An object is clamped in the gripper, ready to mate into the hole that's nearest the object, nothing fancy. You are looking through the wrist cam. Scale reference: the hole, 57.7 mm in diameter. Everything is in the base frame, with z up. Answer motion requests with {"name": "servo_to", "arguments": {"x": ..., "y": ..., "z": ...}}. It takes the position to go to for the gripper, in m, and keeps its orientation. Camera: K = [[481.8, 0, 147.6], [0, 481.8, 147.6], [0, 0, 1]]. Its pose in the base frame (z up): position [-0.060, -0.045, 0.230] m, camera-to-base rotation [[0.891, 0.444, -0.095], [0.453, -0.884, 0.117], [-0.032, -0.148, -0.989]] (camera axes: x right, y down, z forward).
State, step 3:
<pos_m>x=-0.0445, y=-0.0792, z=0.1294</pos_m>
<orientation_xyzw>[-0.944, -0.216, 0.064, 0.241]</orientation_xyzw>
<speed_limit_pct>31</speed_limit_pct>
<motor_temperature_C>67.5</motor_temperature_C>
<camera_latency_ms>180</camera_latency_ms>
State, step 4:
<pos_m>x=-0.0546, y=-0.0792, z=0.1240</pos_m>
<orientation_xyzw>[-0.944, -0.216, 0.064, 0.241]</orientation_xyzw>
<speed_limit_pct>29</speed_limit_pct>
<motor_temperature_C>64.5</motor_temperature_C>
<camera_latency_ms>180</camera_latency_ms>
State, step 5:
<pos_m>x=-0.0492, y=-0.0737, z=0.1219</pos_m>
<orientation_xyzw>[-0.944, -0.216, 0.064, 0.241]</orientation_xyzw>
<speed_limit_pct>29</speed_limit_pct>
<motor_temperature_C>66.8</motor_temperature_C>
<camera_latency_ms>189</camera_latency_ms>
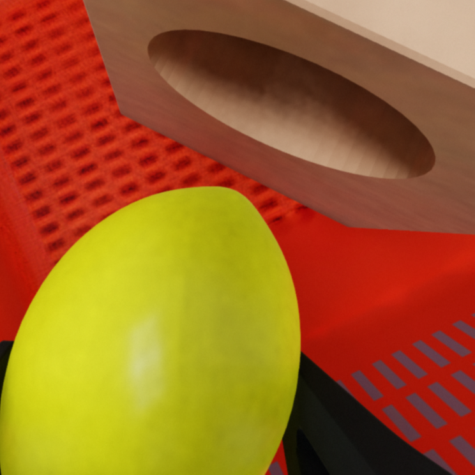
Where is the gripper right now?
x=-0.0492, y=-0.0737, z=0.1219

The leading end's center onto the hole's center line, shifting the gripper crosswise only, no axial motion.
{"name": "servo_to", "arguments": {"x": -0.0492, "y": -0.0737, "z": 0.1256}}

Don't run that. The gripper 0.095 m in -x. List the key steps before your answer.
Now at x=-0.0492, y=-0.0737, z=0.1219
Move by x=-0.0950, y=0.0000, z=0.0000
x: -0.0492 - 0.0950 = -0.1442
y: -0.0737 + 0.0000 = -0.0737
z: 0.1219 + 0.0000 = 0.1219
Answer: {"name": "servo_to", "arguments": {"x": -0.1442, "y": -0.0737, "z": 0.1219}}
